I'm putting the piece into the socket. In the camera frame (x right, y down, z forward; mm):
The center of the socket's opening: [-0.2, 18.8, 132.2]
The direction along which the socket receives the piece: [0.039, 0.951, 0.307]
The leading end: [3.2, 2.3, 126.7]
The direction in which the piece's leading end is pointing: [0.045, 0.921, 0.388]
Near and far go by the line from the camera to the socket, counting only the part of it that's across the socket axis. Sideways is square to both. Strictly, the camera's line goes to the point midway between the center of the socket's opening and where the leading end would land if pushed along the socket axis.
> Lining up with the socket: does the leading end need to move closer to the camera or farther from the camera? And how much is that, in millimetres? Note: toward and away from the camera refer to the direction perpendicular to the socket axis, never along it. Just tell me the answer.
farther, 0.2 mm

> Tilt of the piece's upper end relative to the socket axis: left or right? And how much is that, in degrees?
0°

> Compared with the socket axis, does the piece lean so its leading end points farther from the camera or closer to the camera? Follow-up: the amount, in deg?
farther, 5°

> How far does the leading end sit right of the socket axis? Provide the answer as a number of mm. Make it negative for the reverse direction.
4.1
